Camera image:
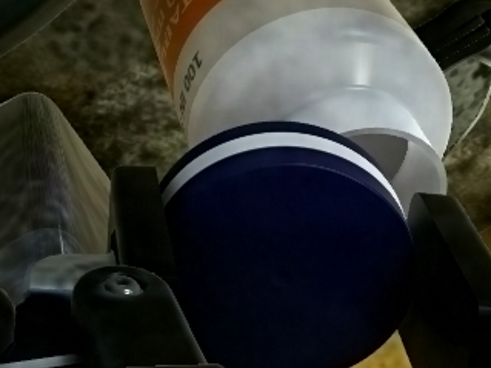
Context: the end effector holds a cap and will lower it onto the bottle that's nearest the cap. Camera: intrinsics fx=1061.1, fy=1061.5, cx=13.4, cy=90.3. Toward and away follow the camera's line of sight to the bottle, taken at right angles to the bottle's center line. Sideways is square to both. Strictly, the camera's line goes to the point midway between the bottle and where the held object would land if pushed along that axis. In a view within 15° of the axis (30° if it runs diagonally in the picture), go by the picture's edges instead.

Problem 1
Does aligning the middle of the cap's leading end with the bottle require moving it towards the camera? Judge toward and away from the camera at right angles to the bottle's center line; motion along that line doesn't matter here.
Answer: no
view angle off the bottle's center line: 42°
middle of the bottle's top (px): (357, 202)

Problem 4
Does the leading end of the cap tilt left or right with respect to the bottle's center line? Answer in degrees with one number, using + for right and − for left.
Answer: 4
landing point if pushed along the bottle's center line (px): (248, 175)

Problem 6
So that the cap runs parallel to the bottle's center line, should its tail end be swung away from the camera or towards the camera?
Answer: away
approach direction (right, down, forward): [-0.05, -0.52, 0.85]
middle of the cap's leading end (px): (271, 232)
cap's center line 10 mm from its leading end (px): (279, 267)
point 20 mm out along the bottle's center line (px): (398, 278)
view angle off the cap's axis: 32°
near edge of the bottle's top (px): (328, 136)
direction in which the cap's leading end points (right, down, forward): [0.10, -0.40, 0.91]
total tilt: 12°
